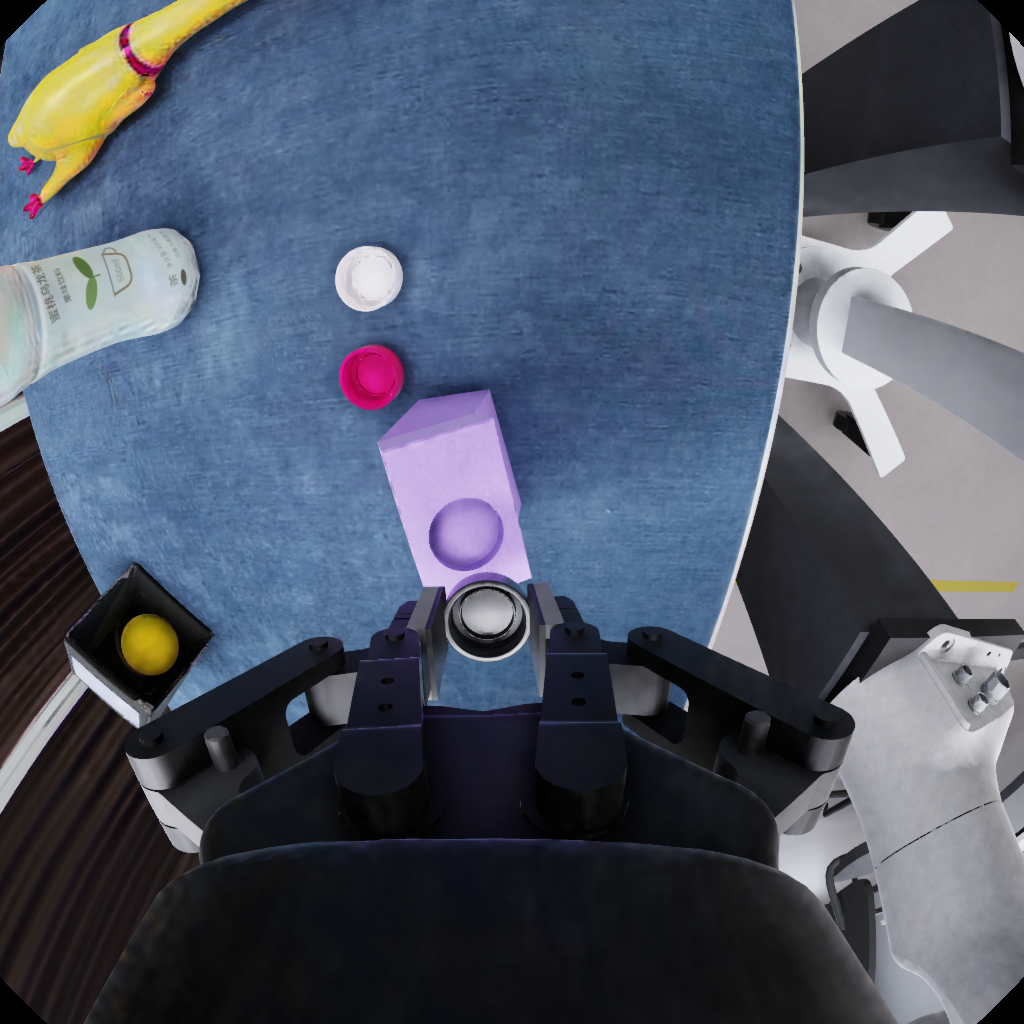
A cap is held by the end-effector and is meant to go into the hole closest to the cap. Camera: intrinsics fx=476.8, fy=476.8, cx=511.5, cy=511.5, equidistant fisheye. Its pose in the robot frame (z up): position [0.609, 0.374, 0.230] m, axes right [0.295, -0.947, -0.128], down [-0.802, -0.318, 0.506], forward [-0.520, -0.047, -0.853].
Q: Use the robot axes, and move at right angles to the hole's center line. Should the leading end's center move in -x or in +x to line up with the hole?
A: +x
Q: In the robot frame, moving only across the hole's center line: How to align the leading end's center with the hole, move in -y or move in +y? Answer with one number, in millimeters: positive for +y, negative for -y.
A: 5.2
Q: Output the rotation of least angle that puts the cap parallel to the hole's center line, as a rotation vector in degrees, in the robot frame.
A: [15, 1, -6]
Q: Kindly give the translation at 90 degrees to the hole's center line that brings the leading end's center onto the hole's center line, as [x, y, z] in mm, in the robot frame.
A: [16.4, 5.2, -4.9]
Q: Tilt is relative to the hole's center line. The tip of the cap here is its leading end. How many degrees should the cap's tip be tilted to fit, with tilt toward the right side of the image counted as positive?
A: -16°
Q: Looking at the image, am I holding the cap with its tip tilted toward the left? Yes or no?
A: No
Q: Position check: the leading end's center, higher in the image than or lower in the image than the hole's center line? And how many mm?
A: 17.9 mm lower
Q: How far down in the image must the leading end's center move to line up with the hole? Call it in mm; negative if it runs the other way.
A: -17.9
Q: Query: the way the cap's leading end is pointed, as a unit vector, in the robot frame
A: [-0.38, 0.06, -0.92]
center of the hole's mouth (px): (466,535)
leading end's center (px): (487,610)
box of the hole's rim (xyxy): [428, 497, 503, 571]
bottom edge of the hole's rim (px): (468,570)
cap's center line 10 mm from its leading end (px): (487,622)
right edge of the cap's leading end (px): (529,609)
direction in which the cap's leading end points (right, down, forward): [-0.05, -0.18, 0.98]
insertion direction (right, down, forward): [-0.32, -0.25, 0.91]
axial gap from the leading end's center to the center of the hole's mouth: 29.9 mm
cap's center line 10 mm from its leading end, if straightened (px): (495,624)
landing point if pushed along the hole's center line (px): (466,578)
